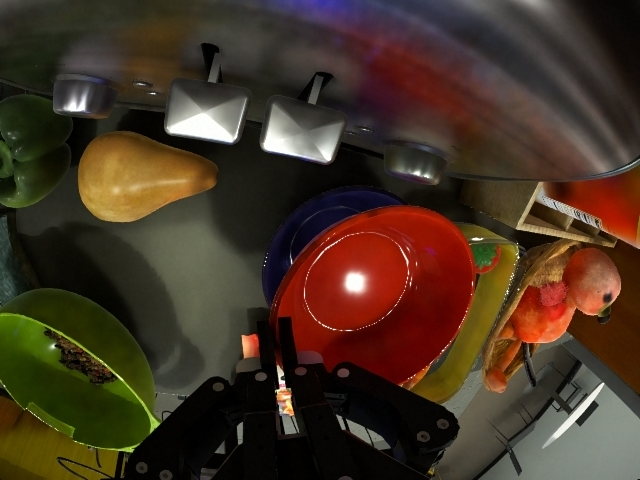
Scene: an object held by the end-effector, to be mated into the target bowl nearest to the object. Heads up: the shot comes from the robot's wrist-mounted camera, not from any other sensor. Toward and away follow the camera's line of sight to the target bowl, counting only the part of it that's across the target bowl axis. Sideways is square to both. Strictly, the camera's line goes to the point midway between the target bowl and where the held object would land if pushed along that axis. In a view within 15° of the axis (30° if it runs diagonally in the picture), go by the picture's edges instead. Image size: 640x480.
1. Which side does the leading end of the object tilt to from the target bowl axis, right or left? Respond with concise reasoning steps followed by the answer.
Leading end at [359, 284]
30 mm back along its center line: [375, 305]
If it were straight, that would be at [374, 307]
The difference has a component of 1.9 px right
At about 1.53 px/mm, that's 1.9 / 1.53 = 1.2 mm
Its rear end leans asin(1.2 / 30) = 2° that way, so its leading end points left
Final answer: left
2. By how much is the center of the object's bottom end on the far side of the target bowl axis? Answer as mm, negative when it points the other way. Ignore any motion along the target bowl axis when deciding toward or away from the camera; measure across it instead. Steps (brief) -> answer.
Leading end at [359, 284], target bowl at [352, 275]
Gap along the axis ≈ 15.5 mm
Pushed straight in, it lands at [352, 274]
Its miss has a component of 0.5 px to the near side
Scale that way ≈ 1.04 px/mm
Offset = 0.5 / 1.04 = 0.5 mm
Final answer: -0.5
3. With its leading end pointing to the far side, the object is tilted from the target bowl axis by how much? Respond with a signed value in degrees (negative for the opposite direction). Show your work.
Leading end at [359, 284]
30 mm back along its center line: [375, 305]
If it were straight, that would be at [374, 307]
The difference has a component of 0.9 px to the near side
At about 1.11 px/mm, that's 0.9 / 1.11 = 0.8 mm
Its rear end leans asin(0.8 / 30) = 2° that way, so its leading end points to the far side
Final answer: 2
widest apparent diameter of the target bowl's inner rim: 168 px
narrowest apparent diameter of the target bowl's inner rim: 139 px
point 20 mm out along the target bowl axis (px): [361, 288]
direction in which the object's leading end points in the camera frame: [-0.25, -0.33, 0.91]
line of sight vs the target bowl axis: 35°
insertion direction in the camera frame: [-0.23, -0.37, 0.90]
